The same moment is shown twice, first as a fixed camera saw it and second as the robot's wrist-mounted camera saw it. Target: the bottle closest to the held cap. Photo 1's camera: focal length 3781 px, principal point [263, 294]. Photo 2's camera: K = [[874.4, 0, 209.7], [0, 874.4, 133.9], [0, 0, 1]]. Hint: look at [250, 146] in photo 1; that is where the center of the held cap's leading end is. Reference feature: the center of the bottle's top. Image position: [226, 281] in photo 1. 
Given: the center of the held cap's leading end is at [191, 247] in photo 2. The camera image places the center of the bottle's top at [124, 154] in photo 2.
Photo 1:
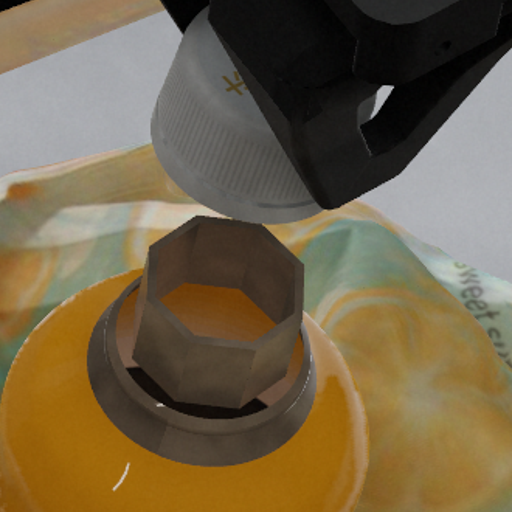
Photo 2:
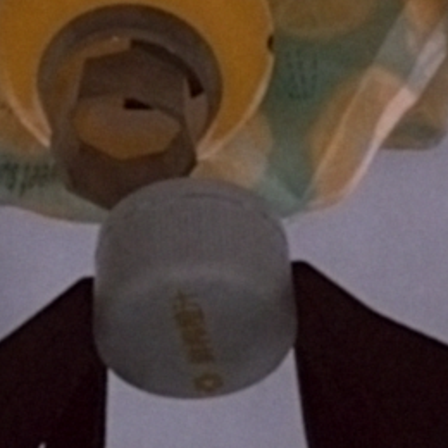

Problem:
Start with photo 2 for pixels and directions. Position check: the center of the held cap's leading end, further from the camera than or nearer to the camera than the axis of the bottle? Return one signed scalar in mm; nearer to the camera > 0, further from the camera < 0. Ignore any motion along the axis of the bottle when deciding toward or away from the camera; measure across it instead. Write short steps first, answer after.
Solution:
Photo 2: leading end at [191, 247], bottle at [124, 154]
Photo 1: leading end at [250, 146], bottle at [226, 281]
Let g be the gap along the axis, d the offset away from photo 2's camera, and s the offset to the right in photo 2
s ≈ 11.8 mm
In photo 2 it looks 14.1 mm out along the axis: 0.54 g + 0.84 d - 0.06 s = 14.1
In photo 1 it looks -1.9 mm across the axis (right is positive): 0.77 d - 0.64 s = -1.9
Solving: g = 16.0 mm, d = 7.3 mm
Final answer: -7.3
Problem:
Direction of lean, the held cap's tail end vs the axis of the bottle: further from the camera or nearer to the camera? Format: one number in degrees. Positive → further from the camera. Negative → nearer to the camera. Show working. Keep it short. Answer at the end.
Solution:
If it were straight, the held cap would be seen about 39° from end-on
It's seen about 46° from end-on
Its tail end leans 46 - 39 = 7° further from the camera, so its leading end points nearer to the camera
Final answer: 7
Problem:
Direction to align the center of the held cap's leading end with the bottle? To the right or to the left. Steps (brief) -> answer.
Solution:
Leading end at [191, 247], bottle at [124, 154]
Gap along the axis ≈ 16.0 mm
Pushed straight on, it lands at [190, 191]
Its miss has a component of 67.2 px to the right
Scale that way ≈ 5.69 px/mm
Offset = 67.2 / 5.69 = 11.8 mm
Final answer: Left
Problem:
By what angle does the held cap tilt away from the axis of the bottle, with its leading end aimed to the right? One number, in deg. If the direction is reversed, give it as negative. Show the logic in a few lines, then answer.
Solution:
Leading end at [191, 247]
10 mm back along its center line: [194, 294]
If it were straight, that would be at [192, 288]
The difference has a component of 1.9 px to the right
At about 6.5 px/mm, that's 1.9 / 6.5 = 0.3 mm
Its tail end leans asin(0.3 / 10) = 2° that way, so its leading end points to the left
Final answer: -2
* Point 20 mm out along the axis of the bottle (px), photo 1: [247, 203]
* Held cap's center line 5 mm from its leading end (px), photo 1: [258, 124]
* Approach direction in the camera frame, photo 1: [-0.16, 0.57, 0.80]
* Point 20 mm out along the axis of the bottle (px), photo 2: [117, 224]
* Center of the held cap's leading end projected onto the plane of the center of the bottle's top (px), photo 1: [233, 209]
